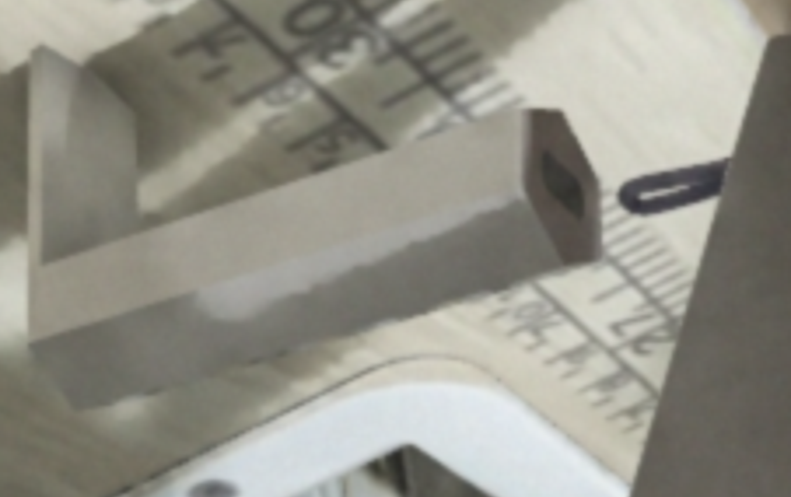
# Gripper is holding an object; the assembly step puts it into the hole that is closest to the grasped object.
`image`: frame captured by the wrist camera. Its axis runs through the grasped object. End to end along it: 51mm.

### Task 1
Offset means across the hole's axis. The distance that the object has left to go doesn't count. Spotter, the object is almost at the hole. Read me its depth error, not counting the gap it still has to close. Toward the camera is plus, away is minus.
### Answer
-1.4 mm
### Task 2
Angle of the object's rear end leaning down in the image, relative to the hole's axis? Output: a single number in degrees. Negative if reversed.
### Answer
+2
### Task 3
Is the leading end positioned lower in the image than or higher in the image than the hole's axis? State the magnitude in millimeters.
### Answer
2.9 mm lower
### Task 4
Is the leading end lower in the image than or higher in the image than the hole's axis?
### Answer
Lower
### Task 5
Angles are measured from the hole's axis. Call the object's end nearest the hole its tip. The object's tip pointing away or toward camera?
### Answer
away
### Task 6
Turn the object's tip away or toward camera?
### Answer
toward
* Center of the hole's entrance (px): (563, 185)
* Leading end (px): (620, 203)
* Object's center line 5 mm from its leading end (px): (671, 190)
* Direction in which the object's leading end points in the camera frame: [-0.88, 0.22, 0.43]
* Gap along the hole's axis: 3.9 mm
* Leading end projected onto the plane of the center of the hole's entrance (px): (579, 215)
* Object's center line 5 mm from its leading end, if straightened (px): (673, 186)
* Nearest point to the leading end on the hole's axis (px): (604, 172)
